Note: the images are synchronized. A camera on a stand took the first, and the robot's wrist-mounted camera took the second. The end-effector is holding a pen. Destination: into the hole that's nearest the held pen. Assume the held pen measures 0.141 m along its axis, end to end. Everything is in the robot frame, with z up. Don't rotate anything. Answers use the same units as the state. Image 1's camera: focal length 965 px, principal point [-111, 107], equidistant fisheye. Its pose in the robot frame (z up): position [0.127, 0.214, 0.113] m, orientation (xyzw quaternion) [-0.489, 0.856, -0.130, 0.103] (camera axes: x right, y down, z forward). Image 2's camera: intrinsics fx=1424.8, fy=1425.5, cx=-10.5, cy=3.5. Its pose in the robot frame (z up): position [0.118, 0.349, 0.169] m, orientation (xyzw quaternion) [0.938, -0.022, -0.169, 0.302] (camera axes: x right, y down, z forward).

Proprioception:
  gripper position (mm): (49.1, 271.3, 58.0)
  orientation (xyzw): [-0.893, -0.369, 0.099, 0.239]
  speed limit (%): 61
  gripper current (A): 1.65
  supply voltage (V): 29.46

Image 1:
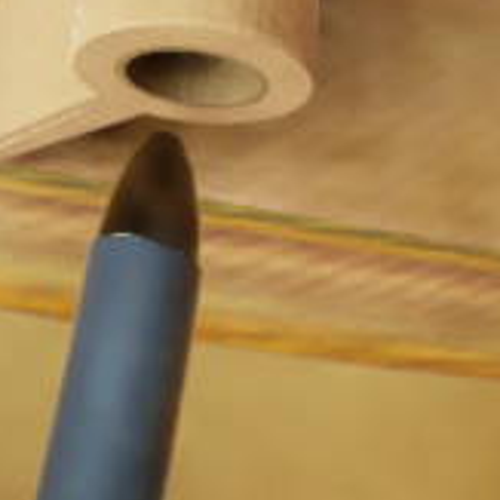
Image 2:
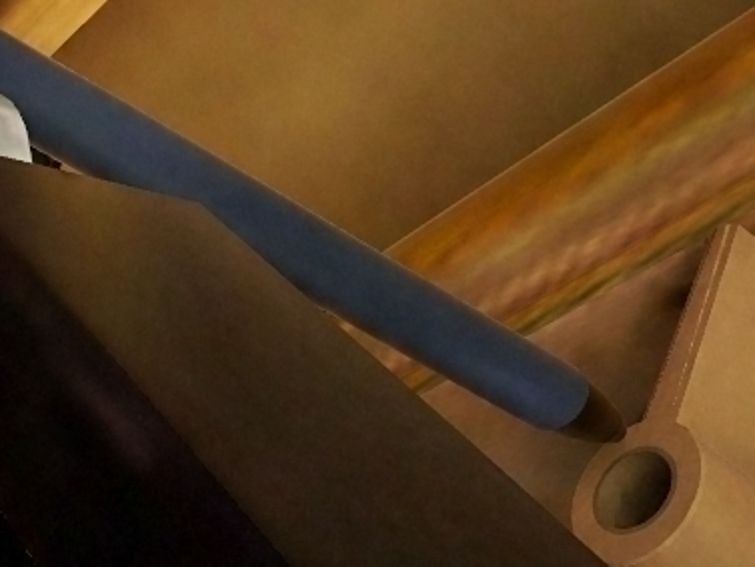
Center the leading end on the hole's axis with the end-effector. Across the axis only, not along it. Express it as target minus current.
(-0.3, -0.4, 6.9)
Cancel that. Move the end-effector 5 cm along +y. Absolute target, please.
(49.1, 321.3, 58.0)
